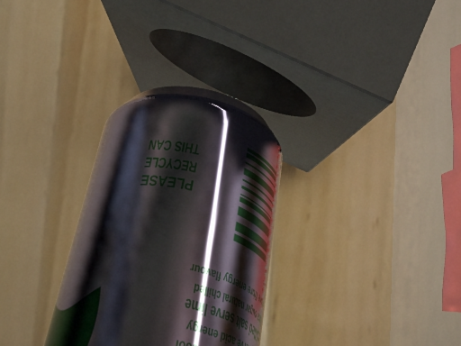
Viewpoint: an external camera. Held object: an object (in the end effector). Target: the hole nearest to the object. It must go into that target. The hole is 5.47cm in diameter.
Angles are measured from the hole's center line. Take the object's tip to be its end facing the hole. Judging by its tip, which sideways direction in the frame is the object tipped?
Left

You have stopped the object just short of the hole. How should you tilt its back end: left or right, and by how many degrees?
Left, 12°

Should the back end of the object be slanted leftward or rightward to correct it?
It should be slanted leftward.

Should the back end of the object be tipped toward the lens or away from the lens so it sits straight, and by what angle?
Away from the lens, 22°

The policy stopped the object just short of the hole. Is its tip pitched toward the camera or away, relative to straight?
Its tip is pitched away from the camera.

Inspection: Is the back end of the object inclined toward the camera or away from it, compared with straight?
The back end is inclined 22° toward the camera.

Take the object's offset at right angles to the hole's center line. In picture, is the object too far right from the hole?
No
